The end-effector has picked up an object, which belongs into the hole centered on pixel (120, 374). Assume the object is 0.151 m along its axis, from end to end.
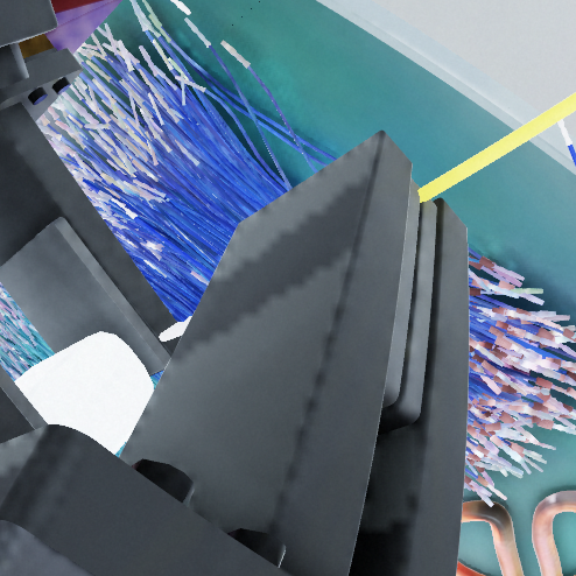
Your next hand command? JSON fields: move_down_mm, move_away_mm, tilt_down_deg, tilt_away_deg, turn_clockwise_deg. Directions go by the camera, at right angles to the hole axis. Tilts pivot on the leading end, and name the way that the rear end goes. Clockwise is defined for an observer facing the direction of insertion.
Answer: {"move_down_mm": 2.9, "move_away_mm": -2.1, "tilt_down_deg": 1, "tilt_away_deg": 1, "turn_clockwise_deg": 0}
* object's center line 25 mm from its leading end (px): (259, 286)
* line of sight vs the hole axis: 39.4°

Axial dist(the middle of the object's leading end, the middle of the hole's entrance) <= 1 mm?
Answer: no
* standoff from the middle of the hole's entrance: 13 mm
